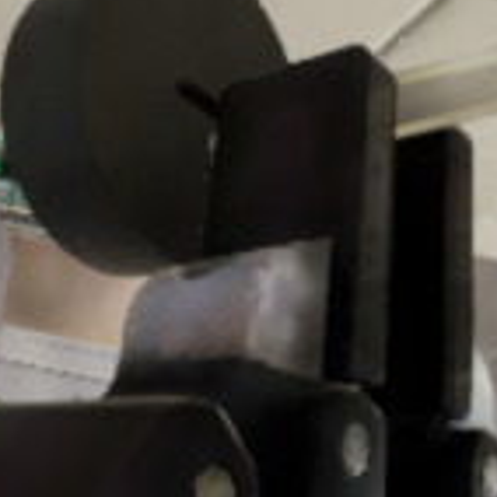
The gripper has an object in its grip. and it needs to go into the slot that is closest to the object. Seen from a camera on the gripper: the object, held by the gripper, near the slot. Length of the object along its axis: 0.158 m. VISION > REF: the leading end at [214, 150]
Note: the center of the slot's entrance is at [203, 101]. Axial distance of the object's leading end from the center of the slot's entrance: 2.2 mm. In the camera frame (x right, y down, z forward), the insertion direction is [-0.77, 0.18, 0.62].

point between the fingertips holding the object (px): [350, 109]
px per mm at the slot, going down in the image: 7.1
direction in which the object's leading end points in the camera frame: [-0.76, 0.20, 0.62]
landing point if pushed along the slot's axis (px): [202, 152]
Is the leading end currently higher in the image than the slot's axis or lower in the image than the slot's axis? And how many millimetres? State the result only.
lower, 7 mm
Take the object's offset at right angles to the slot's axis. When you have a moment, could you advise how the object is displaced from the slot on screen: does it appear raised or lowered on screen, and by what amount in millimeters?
Lowered, 7 mm
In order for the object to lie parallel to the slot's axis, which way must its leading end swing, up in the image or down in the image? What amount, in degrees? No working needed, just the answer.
up, 1°
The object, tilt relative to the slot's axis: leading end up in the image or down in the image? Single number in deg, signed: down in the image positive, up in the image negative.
1
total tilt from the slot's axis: 1°
